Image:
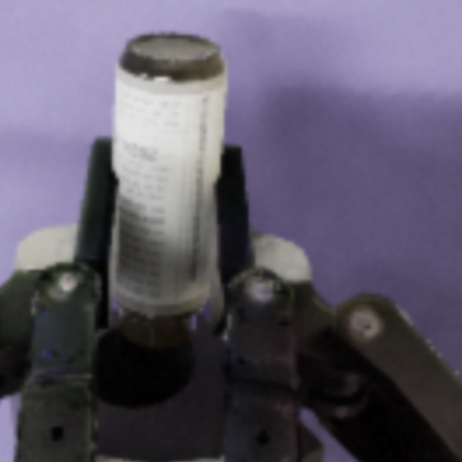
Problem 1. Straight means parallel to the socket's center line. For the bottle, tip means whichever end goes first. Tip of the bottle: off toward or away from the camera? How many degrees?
Toward, 3°
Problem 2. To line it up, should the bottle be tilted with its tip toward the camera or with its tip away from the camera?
Tilt it 3° with its tip away from the camera.
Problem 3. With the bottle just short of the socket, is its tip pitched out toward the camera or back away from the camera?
Out toward the camera
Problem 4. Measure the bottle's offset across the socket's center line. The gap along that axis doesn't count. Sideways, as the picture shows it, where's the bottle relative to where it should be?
Too far right
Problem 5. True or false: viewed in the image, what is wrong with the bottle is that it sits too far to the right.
True
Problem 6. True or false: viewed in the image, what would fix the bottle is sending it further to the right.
False
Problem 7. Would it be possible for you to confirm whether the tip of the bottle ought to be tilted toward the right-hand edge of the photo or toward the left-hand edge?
It ought to be tilted toward the right-hand edge.
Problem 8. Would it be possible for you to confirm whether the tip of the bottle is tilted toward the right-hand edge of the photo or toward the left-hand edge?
It is tilted toward the left-hand edge.
